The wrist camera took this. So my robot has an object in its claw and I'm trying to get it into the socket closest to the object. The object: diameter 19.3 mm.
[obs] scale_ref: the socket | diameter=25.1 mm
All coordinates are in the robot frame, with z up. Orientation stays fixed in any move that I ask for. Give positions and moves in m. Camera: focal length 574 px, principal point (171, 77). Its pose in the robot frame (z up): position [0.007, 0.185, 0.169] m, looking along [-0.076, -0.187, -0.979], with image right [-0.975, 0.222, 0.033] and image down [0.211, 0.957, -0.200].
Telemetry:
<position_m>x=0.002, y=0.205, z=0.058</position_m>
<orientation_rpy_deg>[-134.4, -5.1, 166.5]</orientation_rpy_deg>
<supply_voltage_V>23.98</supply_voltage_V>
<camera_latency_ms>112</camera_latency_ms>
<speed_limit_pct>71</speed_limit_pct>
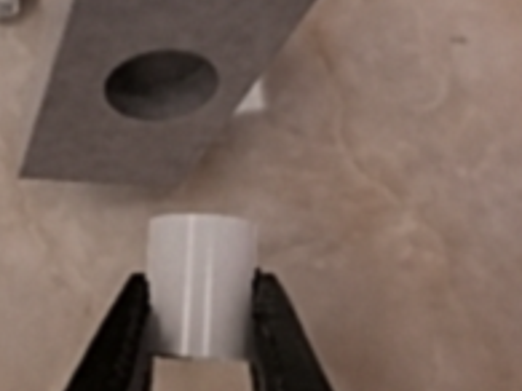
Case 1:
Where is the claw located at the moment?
x=0.002, y=0.205, z=0.058
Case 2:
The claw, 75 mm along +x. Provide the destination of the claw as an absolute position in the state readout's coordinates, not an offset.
x=0.077, y=0.205, z=0.058
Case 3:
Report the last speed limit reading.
71%
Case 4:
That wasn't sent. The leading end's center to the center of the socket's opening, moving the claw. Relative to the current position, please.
x=0.001, y=-0.029, z=-0.015
